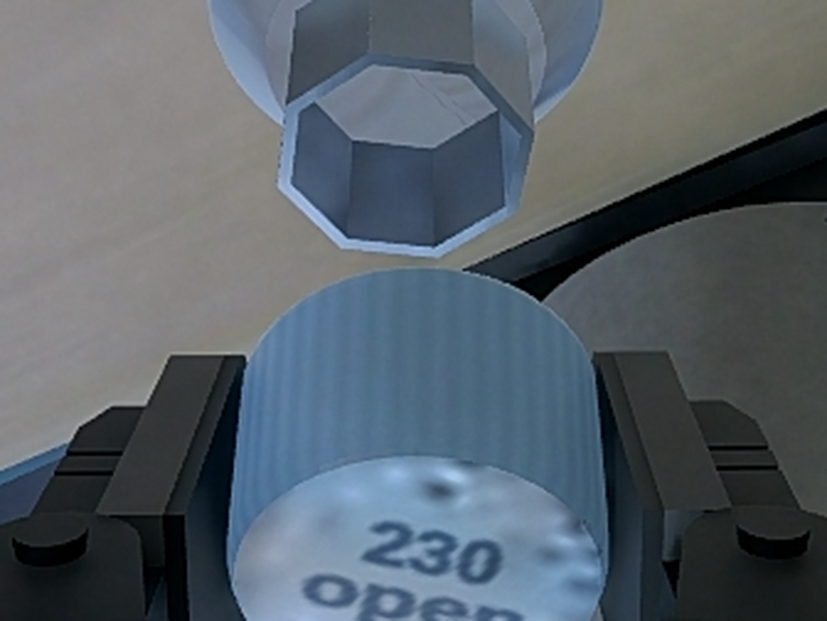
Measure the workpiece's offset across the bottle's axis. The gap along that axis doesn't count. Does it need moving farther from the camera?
No.

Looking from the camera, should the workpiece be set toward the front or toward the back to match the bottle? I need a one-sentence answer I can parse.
It should be set toward the front.

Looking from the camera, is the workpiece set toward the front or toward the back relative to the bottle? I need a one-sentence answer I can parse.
It is set toward the back.

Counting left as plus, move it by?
1.6 mm

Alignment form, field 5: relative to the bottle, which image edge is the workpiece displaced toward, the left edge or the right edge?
Right edge
